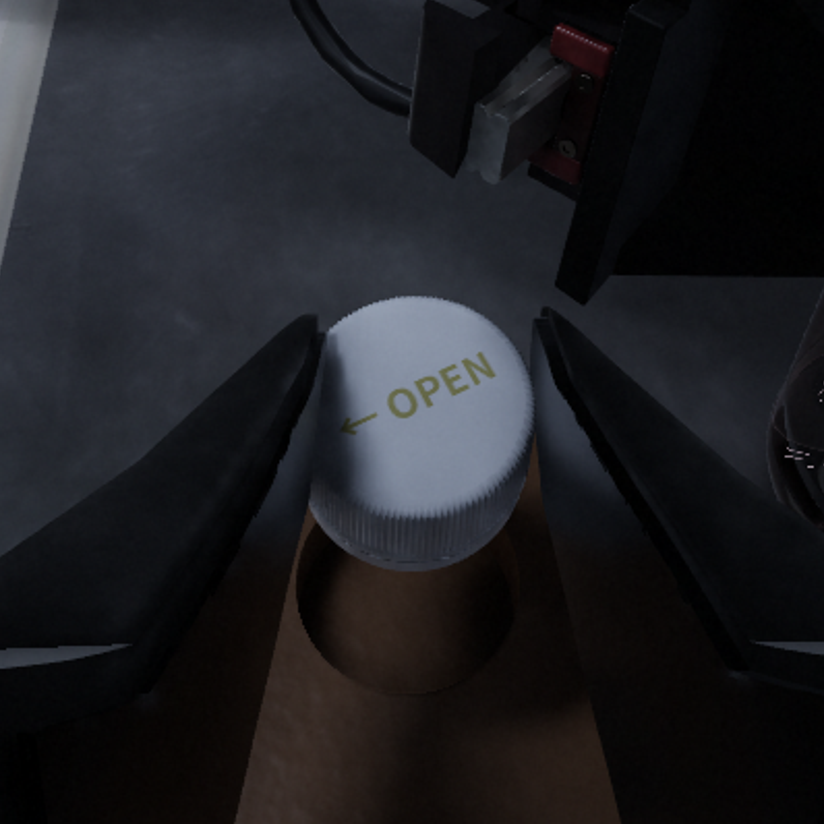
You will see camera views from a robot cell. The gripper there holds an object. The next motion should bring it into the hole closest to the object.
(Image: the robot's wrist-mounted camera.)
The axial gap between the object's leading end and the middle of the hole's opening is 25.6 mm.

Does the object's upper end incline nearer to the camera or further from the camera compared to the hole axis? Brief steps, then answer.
If it were straight, the object would be seen about 37° from end-on
It's seen about 26° from end-on
Its upper end leans 37 - 26 = 11° nearer to the camera, so its leading end points further from the camera
Answer: Nearer
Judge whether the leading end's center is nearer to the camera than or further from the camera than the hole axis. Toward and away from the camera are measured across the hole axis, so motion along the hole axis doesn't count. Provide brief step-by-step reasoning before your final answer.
Leading end at [413, 452], hole at [408, 573]
Gap along the axis ≈ 25.6 mm
Pushed straight in, it lands at [405, 566]
Its miss has a component of 6.6 px further from the camera
Scale that way ≈ 6.61 px/mm
Offset = 6.6 / 6.61 = 1.0 mm
Answer: Further
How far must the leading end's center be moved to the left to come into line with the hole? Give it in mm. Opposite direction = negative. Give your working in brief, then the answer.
Leading end at [413, 452], hole at [408, 573]
Gap along the axis ≈ 25.6 mm
Pushed straight in, it lands at [405, 566]
Its miss has a component of 3.6 px to the left
Scale that way ≈ 6.81 px/mm
Offset = 3.6 / 6.81 = 0.5 mm
Answer: -0.5
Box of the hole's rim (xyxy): [295, 475, 519, 693]
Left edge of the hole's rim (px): [297, 566]
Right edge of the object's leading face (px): [525, 459]
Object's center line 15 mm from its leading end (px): [416, 394]
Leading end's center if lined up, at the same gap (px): [416, 459]
